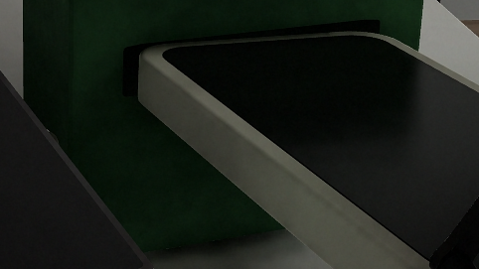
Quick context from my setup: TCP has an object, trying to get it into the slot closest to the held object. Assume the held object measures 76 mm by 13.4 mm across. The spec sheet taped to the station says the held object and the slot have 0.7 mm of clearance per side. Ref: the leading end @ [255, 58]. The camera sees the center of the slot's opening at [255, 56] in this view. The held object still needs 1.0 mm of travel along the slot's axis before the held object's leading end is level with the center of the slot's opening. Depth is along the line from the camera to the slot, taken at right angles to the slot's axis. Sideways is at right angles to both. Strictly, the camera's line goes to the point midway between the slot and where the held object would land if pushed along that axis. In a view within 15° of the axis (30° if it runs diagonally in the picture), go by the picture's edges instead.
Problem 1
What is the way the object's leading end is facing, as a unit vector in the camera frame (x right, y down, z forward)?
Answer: [-0.44, -0.30, 0.85]

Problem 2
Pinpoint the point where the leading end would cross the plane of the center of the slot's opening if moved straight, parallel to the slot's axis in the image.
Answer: [254, 57]

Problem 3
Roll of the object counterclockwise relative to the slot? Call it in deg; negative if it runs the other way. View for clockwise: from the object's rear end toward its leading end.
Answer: -2

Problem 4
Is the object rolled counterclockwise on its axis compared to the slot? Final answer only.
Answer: No

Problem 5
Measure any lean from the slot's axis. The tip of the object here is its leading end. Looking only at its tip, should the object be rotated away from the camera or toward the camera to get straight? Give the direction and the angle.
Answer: Toward the camera, 3°

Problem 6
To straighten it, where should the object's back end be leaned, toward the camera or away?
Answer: It should be leaned away from the camera.

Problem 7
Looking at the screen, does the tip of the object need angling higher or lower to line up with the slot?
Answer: Higher

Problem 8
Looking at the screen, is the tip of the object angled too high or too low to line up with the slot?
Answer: Too low
